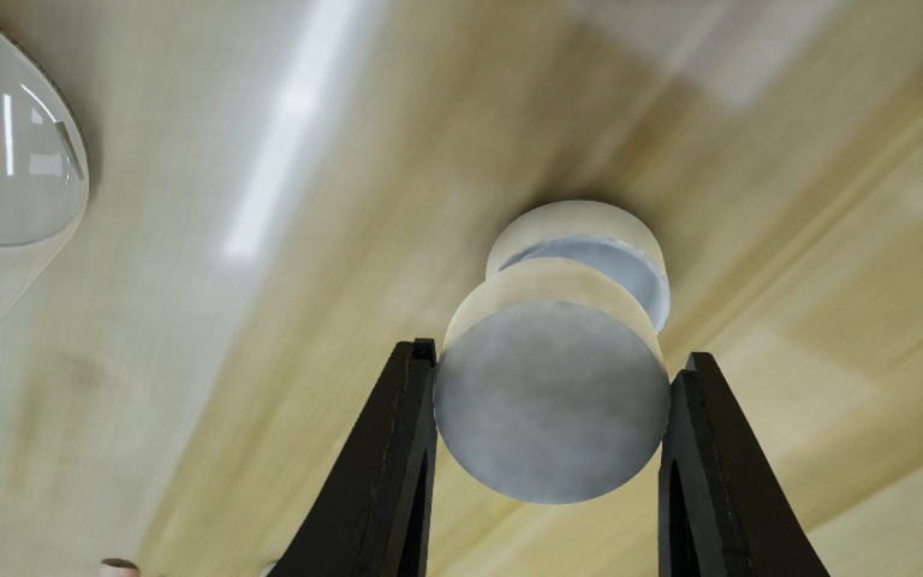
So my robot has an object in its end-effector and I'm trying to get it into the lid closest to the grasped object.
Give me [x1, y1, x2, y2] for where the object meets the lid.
[300, 197, 680, 577]
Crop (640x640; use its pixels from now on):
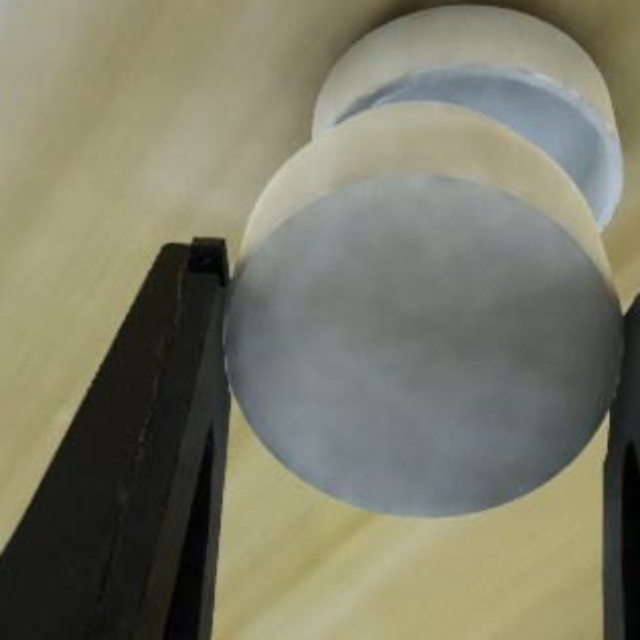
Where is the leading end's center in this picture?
[419, 235]
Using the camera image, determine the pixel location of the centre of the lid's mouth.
[464, 188]
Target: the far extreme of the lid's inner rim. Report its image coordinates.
[468, 285]
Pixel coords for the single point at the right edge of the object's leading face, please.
[565, 229]
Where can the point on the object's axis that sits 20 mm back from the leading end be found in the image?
[419, 334]
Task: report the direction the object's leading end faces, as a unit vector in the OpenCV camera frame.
[0.11, -0.37, 0.92]
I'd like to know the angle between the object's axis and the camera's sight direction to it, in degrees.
25°
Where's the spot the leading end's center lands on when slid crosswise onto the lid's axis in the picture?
[469, 255]
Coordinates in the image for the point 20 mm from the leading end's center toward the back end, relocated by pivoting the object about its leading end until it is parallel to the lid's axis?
[424, 394]
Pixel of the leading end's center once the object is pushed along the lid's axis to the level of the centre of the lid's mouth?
[417, 168]
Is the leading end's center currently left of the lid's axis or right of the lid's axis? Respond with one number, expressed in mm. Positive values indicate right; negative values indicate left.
-5
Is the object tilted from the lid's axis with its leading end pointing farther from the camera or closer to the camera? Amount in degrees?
Farther, 20°
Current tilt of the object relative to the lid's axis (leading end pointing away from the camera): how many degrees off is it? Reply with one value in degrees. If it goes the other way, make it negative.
20
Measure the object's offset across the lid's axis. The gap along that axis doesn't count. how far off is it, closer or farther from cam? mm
closer, 3 mm
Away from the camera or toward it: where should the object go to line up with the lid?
Away from it
